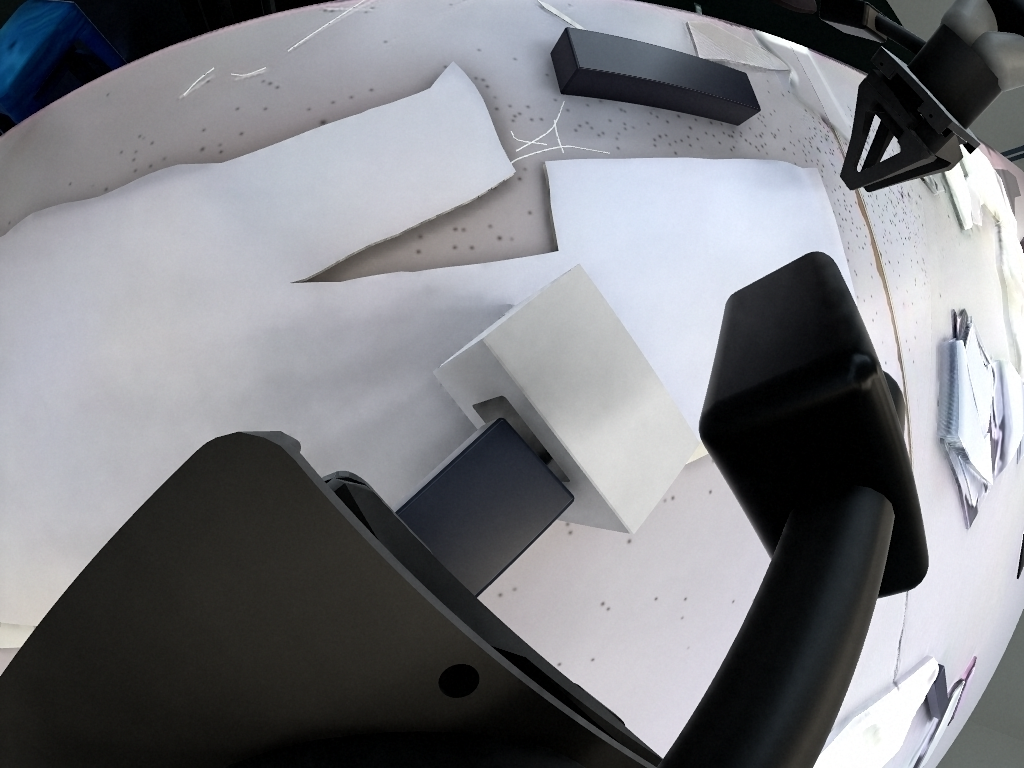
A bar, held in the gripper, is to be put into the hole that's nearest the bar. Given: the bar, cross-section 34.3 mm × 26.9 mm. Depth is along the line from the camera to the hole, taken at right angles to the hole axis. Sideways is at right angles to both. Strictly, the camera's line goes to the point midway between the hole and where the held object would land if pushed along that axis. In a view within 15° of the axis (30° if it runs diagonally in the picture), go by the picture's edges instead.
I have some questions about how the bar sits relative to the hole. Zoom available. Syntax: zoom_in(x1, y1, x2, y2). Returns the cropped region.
zoom_in(340, 300, 630, 590)
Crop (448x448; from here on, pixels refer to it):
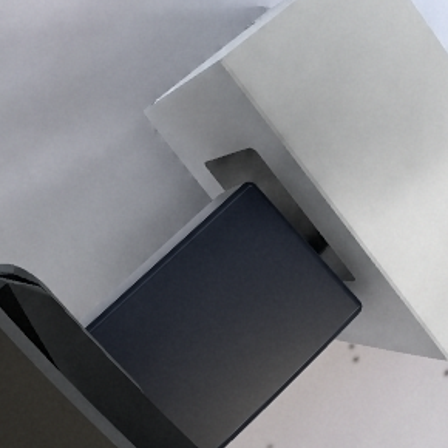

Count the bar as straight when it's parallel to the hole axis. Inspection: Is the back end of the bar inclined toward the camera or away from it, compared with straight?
The back end is inclined 7° away from the camera.

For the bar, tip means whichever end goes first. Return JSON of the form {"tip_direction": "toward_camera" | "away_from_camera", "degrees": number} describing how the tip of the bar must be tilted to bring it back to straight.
{"tip_direction": "away_from_camera", "degrees": 7}
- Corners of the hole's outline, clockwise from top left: (202, 162), (252, 146), (358, 281), (294, 277)
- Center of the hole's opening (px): (276, 219)
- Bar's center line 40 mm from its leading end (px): (149, 378)

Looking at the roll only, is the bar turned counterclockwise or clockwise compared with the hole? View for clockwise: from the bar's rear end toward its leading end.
Counterclockwise
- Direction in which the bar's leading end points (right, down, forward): [0.71, -0.63, 0.32]
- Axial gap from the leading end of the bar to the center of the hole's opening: 2.4 mm
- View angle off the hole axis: 69°
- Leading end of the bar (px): (290, 245)

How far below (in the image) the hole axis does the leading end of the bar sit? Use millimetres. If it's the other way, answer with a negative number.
6.0

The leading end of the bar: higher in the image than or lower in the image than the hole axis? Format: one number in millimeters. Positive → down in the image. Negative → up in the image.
6.0

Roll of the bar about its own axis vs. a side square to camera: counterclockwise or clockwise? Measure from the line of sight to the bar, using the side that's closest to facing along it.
Clockwise
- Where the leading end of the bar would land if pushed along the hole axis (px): (298, 237)
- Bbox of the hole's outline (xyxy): [202, 146, 358, 281]
